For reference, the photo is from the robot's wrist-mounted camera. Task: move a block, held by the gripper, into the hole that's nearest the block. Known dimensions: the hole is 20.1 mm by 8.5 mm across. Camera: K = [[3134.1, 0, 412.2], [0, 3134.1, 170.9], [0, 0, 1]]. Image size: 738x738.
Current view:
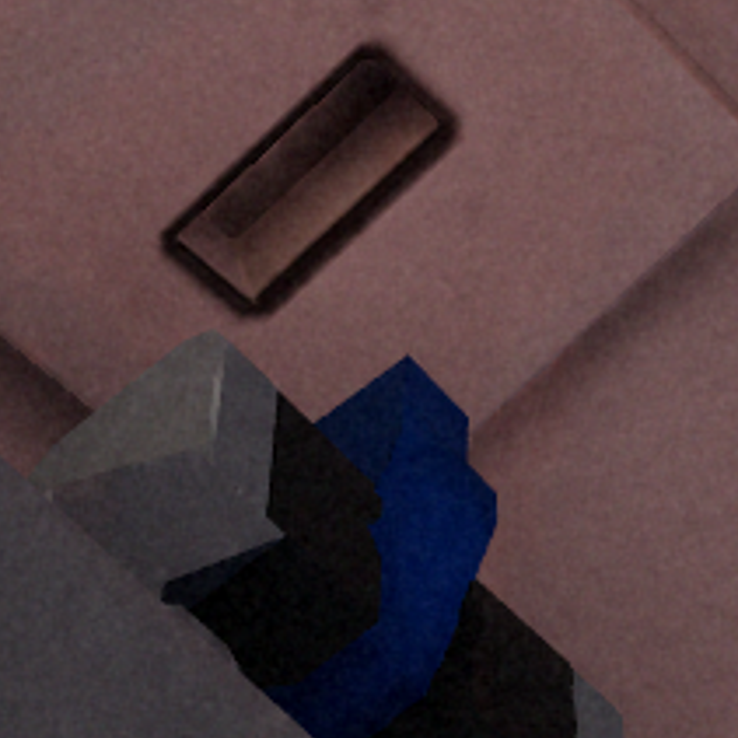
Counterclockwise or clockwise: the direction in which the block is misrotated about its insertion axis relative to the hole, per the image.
clockwise

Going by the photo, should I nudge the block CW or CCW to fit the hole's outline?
Nudge it 1.6° CCW.

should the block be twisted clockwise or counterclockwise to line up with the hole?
counterclockwise

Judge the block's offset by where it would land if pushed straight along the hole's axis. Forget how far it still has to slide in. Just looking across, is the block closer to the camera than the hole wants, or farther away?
farther away

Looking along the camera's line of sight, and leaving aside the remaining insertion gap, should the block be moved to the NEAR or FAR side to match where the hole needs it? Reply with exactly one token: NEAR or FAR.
NEAR

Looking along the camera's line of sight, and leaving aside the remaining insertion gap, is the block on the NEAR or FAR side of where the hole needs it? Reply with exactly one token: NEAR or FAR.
FAR

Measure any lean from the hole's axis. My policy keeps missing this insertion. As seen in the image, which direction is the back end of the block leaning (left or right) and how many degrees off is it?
Left, 12.6 degrees

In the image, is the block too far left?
Yes

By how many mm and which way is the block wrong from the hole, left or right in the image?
4 mm left
